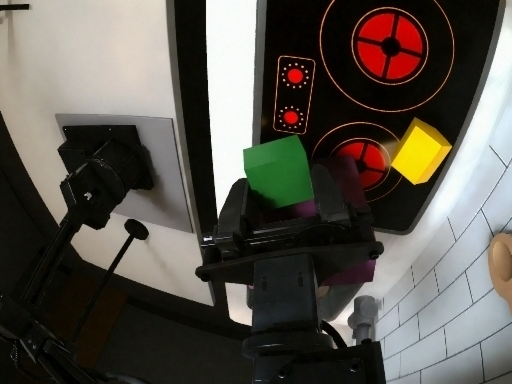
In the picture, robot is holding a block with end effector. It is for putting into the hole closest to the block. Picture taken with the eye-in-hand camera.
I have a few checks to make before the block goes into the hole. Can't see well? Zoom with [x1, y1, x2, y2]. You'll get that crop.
[190, 120, 350, 280]
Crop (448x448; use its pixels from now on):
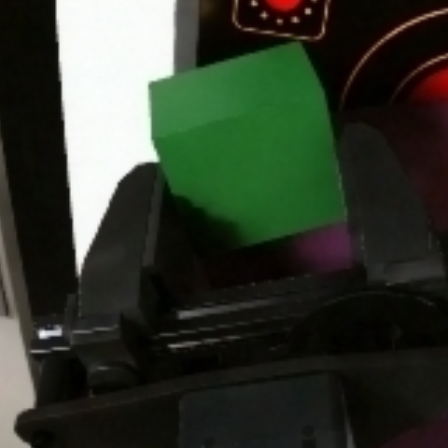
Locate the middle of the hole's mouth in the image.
[276, 289]
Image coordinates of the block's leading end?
[264, 206]
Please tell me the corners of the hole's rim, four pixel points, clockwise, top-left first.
[200, 254], [360, 238], [365, 329], [184, 343]
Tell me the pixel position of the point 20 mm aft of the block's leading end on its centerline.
[247, 144]
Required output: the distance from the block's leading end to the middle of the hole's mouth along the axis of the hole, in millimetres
11
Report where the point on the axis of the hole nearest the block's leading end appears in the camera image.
[268, 258]
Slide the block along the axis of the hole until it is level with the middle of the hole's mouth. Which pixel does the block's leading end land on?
[272, 237]
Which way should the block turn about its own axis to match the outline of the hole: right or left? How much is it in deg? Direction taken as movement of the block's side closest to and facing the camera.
12.1° left
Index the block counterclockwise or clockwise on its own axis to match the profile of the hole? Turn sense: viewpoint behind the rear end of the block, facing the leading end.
clockwise
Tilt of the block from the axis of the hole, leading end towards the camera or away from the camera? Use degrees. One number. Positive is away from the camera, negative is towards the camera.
+0.4
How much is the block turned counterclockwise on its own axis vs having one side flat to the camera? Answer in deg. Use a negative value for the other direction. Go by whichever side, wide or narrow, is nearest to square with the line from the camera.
-1.0
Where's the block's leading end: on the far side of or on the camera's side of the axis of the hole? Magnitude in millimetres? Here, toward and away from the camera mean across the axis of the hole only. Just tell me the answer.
19 mm to the far side
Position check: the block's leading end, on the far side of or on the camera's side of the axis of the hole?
far side
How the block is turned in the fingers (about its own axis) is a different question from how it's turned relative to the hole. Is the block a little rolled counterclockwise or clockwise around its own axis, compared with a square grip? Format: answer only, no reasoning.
counterclockwise
